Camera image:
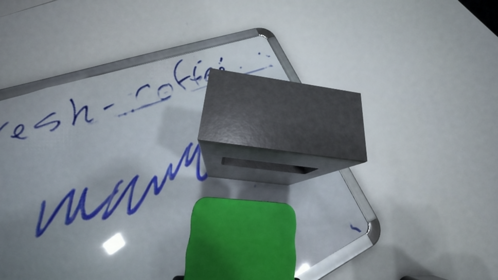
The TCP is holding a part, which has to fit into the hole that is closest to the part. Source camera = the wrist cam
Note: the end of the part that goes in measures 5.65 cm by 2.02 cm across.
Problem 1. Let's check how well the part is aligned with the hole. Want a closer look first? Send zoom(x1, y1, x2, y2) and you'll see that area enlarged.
zoom(130, 40, 370, 280)
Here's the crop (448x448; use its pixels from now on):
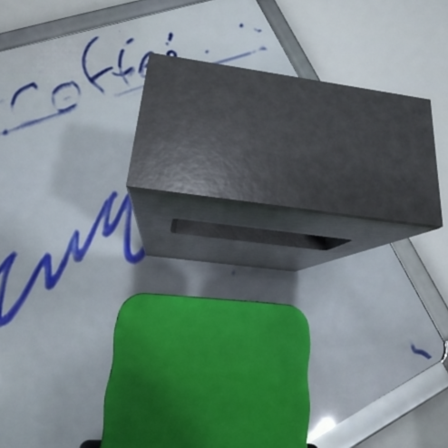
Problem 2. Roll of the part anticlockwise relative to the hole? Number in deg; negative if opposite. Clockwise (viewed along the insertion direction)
0
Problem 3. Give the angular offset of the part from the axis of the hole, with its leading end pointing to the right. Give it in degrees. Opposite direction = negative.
-1
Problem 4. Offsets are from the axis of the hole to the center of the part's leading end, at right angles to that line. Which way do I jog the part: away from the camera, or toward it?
away
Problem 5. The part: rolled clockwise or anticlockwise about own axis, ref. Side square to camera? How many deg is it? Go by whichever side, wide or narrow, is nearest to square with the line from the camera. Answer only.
Clockwise, 7 degrees
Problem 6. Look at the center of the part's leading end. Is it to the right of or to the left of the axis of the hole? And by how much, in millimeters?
Left, 12 mm
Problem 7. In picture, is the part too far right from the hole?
No
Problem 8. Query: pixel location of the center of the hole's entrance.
[257, 236]
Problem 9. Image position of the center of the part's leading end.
[214, 297]
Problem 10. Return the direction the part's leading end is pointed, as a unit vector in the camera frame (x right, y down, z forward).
[0.07, -0.95, 0.31]
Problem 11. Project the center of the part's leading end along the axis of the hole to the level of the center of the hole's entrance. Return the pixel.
[220, 229]
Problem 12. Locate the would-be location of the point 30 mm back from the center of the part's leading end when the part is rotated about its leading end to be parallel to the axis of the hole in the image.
[204, 405]
